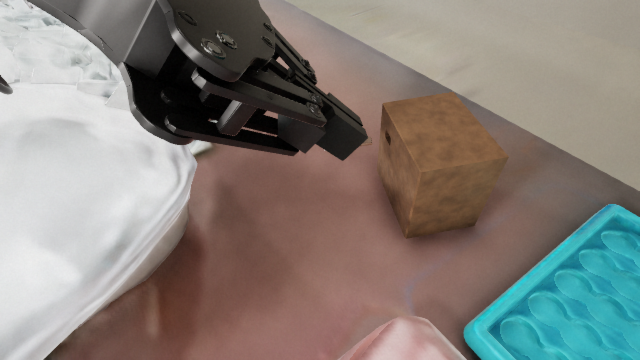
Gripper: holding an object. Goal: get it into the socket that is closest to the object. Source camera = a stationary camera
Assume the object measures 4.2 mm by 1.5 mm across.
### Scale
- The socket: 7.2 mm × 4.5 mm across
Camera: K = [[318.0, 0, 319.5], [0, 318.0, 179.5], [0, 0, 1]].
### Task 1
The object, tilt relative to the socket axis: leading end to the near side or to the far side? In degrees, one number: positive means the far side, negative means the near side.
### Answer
-5
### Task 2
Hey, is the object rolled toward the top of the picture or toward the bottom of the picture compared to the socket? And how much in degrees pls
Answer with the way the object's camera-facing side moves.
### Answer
Unclear from this view: somewhere between 12° up and 37° down. I'd look again from closer, or from another side.
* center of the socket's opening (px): (387, 137)
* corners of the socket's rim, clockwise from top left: (385, 128), (390, 138), (390, 146), (385, 136)
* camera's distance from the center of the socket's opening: 14.5 cm
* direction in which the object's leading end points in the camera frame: [0.99, -0.13, -0.02]
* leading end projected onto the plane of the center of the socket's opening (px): (388, 137)
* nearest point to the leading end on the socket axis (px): (371, 140)
